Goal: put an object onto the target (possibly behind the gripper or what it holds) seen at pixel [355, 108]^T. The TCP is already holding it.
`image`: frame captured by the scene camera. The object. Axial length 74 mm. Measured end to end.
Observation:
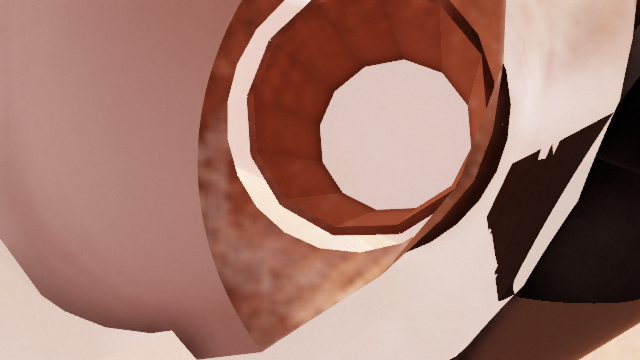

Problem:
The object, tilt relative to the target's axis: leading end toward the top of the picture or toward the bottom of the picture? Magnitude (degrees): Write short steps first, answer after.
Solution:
Leading end at [341, 114]
20 mm back along its center line: [274, 85]
If it were straight, that would be at [279, 78]
The difference has a component of 6.5 px toward the bottom of the picture
At about 10.45 px/mm, that's 6.5 / 10.45 = 0.6 mm
Its rear end leans asin(0.6 / 20) = 2° that way, so its leading end points toward the top of the picture
Answer: Up, 2°
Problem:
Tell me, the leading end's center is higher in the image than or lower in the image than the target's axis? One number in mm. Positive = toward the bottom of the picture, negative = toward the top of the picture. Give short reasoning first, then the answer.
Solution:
Leading end at [341, 114], target at [355, 108]
Gap along the axis ≈ 2.0 mm
Pushed straight on, it lands at [345, 117]
Its miss has a component of 7.3 px toward the bottom of the picture
Scale that way ≈ 6.45 px/mm
Offset = 7.3 / 6.45 = 1.1 mm
Answer: 1.1
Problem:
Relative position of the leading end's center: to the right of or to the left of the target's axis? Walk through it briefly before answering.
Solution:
Leading end at [341, 114], target at [355, 108]
Gap along the axis ≈ 2.0 mm
Pushed straight on, it lands at [345, 117]
Its miss has a component of 10.7 px to the left
Scale that way ≈ 6.25 px/mm
Offset = 10.7 / 6.25 = 1.7 mm
Answer: Left
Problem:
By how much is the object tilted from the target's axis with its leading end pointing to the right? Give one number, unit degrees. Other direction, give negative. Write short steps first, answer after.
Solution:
Leading end at [341, 114]
20 mm back along its center line: [274, 85]
If it were straight, that would be at [279, 78]
The difference has a component of 5.6 px to the left
At about 9.36 px/mm, that's 5.6 / 9.36 = 0.6 mm
Its rear end leans asin(0.6 / 20) = 2° that way, so its leading end points to the right
Answer: 2
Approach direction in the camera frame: [0.35, 0.00, 0.94]
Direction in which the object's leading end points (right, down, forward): [0.38, -0.04, 0.92]
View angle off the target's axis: 19°
